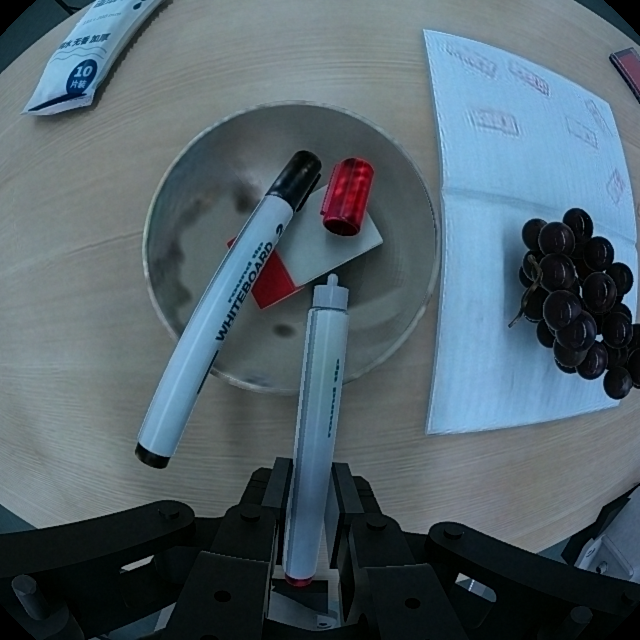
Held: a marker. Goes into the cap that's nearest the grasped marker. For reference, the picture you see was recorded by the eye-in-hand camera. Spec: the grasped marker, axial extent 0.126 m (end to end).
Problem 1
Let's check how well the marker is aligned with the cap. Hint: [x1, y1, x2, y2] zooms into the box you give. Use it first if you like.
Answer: [190, 110, 440, 360]
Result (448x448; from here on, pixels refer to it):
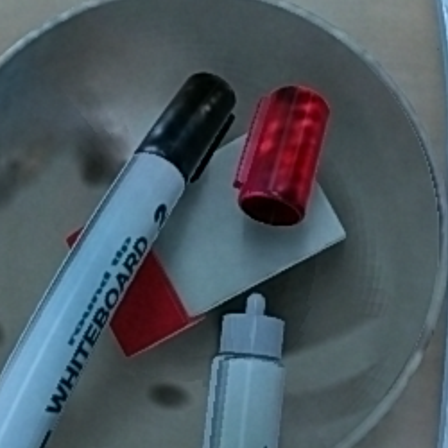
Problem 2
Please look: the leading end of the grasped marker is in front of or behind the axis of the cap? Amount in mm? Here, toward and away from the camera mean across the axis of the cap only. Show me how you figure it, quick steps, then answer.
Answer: Leading end at (256, 293), cap at (270, 212)
Gap along the axis ≈ 20.5 mm
Pushed straight in, it lands at (281, 199)
Its miss has a component of 15.1 px toward the viewer
Scale that way ≈ 2.12 px/mm
Offset = 15.1 / 2.12 = 7.1 mm
=> 7.1 mm in front
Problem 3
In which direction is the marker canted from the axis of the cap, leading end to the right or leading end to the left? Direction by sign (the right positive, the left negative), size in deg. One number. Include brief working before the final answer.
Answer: Leading end at (256, 293)
20 mm back along its center line: (245, 399)
If it were straight, that would be at (229, 396)
The difference has a component of 16.5 px to the right
At about 5.47 px/mm, that's 16.5 / 5.47 = 3.0 mm
Its back end leans asin(3.0 / 20) = 9° that way, so its leading end points to the left
=> -9
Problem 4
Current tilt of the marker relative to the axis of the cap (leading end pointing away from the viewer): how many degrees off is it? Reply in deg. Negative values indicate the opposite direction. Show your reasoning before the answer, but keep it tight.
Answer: If it were straight, the marker would be seen about 73° from end-on
It's seen about 78° from end-on
Its back end leans 78 - 73 = 5° away from the viewer, so its leading end points toward the viewer
=> -5
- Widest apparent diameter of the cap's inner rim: 60 px
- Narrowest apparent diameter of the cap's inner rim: 25 px
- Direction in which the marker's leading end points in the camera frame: [0.11, -0.99, 0.05]
